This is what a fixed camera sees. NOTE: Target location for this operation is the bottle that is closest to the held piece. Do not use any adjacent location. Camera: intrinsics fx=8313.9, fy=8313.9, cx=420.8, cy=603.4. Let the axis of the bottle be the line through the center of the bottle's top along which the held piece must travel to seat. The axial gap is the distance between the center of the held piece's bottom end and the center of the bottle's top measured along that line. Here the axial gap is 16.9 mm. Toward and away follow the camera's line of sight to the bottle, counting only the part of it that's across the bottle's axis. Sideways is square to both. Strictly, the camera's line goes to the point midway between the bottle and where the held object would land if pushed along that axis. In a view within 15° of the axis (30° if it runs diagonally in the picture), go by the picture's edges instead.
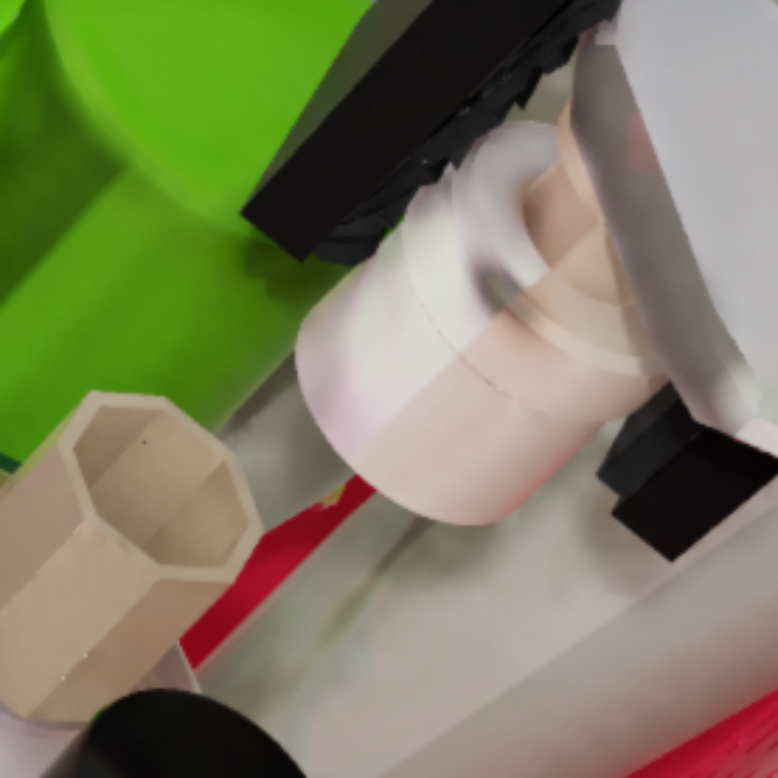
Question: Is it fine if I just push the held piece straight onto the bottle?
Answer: Not yet. Move the held piece 11 mm left and 10 mm towards the camera. Then slide it straight on.
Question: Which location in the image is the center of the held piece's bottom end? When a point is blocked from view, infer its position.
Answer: (416, 407)
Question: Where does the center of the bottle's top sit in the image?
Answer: (161, 487)
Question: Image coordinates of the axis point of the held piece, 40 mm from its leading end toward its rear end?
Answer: (692, 118)
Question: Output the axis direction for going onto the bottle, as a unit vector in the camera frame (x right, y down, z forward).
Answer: [-0.55, 0.55, 0.63]
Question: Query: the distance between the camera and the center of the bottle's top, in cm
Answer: 68.7 cm
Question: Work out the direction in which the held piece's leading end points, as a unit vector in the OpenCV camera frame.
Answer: [-0.55, 0.56, 0.63]
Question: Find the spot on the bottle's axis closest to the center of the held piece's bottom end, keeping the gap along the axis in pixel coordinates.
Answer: (270, 372)
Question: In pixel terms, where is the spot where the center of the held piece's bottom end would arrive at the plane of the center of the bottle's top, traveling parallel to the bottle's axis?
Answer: (306, 520)
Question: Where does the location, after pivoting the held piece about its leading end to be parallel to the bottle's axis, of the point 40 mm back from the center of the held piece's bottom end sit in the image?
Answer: (693, 122)
